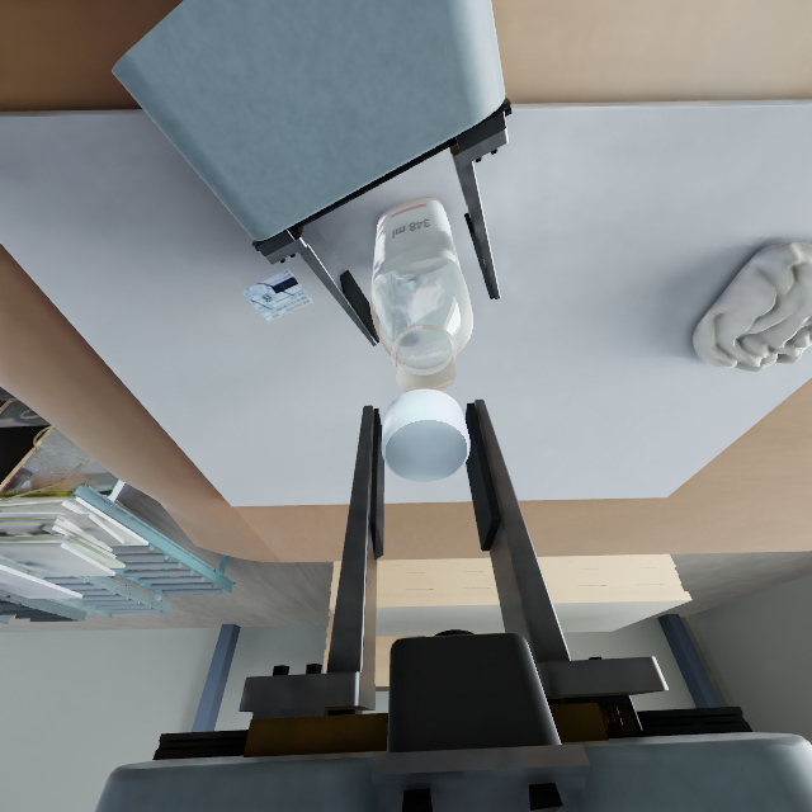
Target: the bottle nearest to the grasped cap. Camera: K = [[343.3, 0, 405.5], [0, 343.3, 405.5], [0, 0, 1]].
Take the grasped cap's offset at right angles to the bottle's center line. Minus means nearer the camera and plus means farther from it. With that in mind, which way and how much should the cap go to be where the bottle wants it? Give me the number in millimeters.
+6 mm

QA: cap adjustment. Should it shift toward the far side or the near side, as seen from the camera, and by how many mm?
Far side, 6 mm

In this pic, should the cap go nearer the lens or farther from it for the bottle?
Farther

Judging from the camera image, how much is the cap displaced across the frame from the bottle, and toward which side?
3 mm toward the left

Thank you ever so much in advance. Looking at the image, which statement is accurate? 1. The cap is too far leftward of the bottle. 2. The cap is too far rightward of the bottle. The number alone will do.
1

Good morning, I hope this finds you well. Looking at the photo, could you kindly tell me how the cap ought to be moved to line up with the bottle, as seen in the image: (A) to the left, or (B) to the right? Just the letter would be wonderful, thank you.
B

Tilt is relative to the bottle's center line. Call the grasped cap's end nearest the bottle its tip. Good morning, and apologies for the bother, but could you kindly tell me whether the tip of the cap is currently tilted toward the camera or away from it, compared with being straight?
Away

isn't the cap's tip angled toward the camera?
no
